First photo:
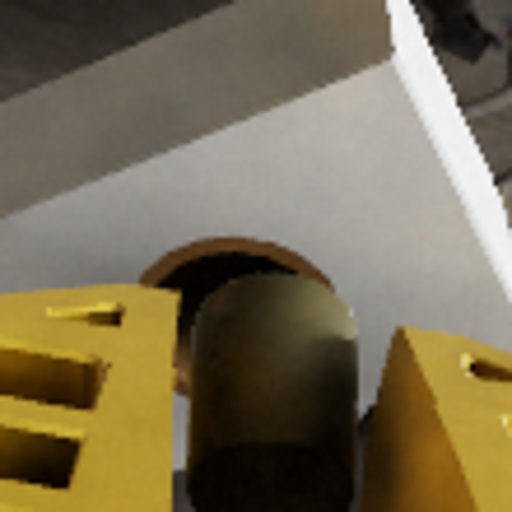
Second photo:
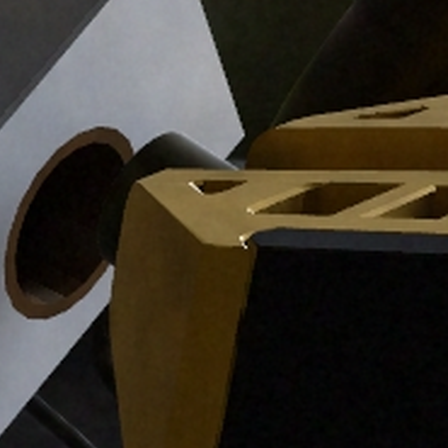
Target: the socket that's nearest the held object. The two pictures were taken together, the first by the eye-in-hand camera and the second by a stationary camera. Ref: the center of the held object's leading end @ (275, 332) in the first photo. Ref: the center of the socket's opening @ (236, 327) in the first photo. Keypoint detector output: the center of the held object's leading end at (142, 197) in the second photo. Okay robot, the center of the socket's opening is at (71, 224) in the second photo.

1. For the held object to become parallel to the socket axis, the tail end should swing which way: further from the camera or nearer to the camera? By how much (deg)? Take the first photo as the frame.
nearer, 5.4 degrees
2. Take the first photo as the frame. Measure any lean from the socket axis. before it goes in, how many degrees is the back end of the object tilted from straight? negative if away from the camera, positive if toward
-5.4°
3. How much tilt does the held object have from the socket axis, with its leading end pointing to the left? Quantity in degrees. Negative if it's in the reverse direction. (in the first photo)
0.0
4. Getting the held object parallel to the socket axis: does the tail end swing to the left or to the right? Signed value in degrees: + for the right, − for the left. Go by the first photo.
0.0
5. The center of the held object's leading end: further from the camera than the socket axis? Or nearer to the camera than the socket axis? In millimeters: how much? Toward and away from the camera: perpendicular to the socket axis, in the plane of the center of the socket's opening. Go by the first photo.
nearer, 4 mm
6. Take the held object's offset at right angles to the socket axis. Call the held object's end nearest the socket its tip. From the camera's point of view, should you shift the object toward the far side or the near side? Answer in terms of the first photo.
The far side
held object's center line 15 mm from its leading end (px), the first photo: (271, 465)
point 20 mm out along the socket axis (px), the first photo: (224, 483)
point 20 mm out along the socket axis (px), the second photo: (239, 307)
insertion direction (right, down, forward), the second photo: [-0.75, -0.42, 0.51]
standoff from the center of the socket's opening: 5 mm
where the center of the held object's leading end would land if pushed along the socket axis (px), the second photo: (98, 175)
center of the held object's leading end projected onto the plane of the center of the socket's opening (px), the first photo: (276, 294)
